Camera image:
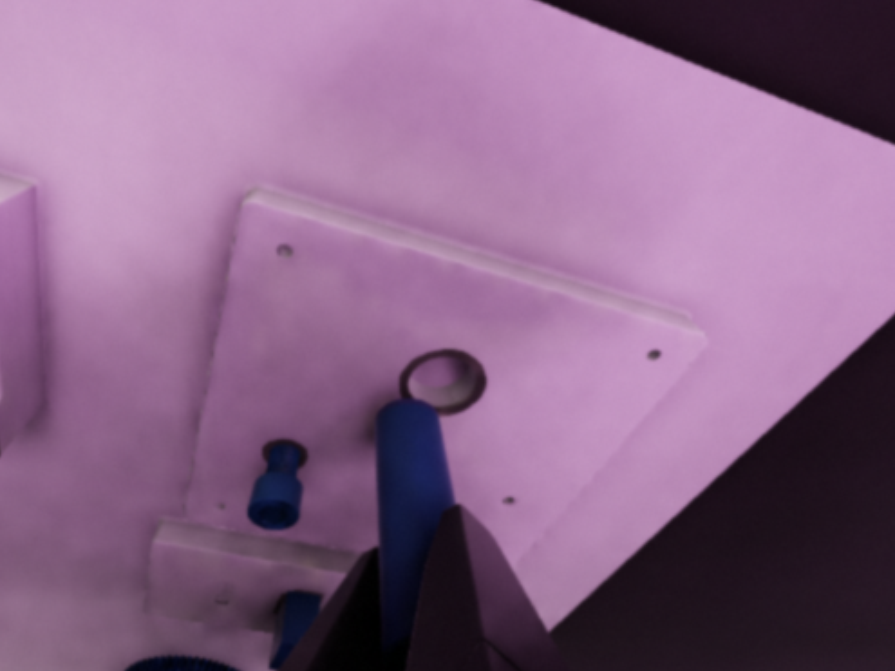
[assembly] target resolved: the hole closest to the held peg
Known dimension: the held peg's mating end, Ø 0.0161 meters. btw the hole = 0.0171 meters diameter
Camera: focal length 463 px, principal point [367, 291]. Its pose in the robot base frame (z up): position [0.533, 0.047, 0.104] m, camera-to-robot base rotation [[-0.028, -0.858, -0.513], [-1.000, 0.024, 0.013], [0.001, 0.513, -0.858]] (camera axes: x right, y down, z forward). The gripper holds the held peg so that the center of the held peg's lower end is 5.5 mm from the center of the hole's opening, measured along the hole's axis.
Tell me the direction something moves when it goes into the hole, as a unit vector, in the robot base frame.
[0.00, 0.00, -1.00]
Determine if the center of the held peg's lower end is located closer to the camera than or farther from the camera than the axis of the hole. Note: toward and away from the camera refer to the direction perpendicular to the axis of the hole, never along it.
farther
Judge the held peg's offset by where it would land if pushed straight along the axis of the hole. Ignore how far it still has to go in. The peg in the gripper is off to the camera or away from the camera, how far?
Away from the camera, 5 mm.
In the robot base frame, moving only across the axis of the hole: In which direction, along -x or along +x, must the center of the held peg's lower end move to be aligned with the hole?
+x
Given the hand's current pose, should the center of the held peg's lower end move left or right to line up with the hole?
right
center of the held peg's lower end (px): [406, 420]
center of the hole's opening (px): [442, 384]
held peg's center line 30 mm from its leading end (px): [419, 538]
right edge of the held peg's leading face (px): [439, 416]
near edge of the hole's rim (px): [439, 357]
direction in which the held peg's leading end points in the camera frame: [-0.01, -0.51, 0.86]
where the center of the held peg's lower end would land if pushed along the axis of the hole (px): [405, 404]
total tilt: 1°
